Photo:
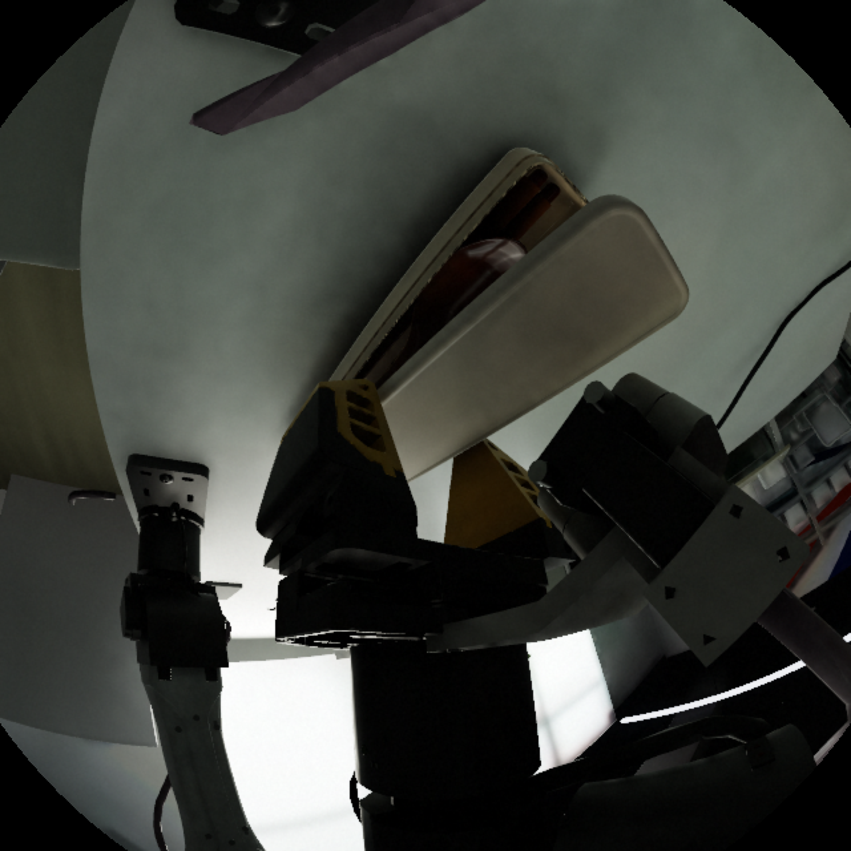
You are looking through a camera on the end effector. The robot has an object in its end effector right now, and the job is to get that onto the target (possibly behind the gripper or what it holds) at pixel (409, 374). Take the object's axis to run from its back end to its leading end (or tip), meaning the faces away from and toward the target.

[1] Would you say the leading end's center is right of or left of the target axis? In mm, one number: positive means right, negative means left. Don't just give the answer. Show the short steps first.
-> Leading end at (422, 418), target at (409, 374)
Gap along the axis ≈ 29.7 mm
Pushed straight on, it lands at (409, 371)
Its miss has a component of 1.0 px right
Scale that way ≈ 2.01 px/mm
Offset = 1.0 / 2.01 = 0.5 mm
=> 0.5
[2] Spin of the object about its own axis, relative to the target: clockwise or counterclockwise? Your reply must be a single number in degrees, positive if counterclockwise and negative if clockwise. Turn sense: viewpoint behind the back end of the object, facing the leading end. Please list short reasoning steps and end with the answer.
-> Across its leading end, its midline runs from (370, 395) to (466, 437)
Matched to the target, that would run from (369, 396) to (467, 437)
So it's rolled about 1° clockwise
=> -1
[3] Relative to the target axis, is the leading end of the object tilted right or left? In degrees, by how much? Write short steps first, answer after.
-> Leading end at (422, 418)
10 mm back along its center line: (423, 437)
If it were straight, that would be at (428, 436)
The difference has a component of 4.9 px left
At about 2.33 px/mm, that's 4.9 / 2.33 = 2.1 mm
Its back end leans asin(2.1 / 10) = 12° that way, so its leading end points right
=> 12° right
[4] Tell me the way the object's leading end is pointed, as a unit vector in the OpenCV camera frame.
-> [-0.02, -0.83, 0.56]
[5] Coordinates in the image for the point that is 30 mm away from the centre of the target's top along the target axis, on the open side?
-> (422, 421)
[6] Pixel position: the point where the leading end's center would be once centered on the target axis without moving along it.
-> (422, 421)
